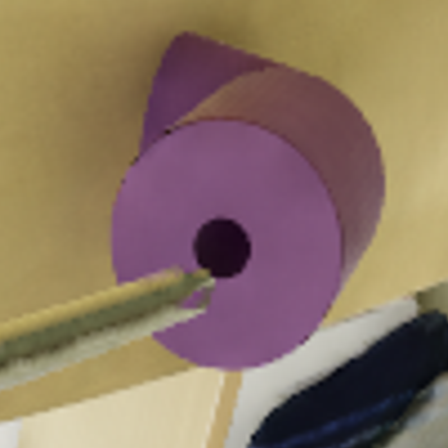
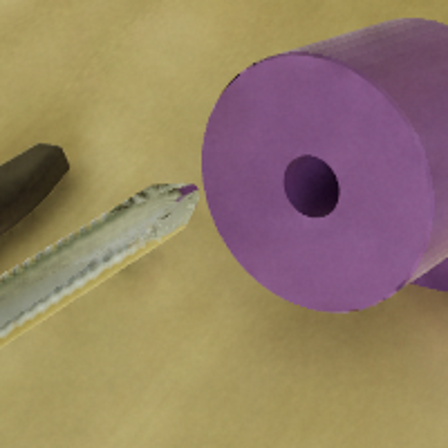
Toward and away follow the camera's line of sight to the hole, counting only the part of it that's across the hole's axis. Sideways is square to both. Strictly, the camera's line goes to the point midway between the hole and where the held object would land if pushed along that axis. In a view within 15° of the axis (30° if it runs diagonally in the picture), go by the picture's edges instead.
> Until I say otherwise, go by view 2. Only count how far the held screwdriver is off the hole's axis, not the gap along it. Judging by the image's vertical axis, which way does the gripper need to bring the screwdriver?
Down
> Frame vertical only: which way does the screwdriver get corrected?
Toward the bottom
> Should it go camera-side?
Yes.
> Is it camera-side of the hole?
No.
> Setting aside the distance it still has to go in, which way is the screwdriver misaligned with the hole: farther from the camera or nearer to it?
Farther
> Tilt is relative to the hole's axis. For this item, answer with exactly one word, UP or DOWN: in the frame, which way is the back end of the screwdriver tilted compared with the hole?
DOWN
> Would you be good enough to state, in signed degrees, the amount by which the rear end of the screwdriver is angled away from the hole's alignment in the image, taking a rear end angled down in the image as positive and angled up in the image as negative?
+7°
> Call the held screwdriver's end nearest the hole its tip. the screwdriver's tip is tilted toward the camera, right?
yes
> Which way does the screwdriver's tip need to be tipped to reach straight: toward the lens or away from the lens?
Away from the lens, by 12°.
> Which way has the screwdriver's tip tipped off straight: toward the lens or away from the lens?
Toward the lens, by 12°.
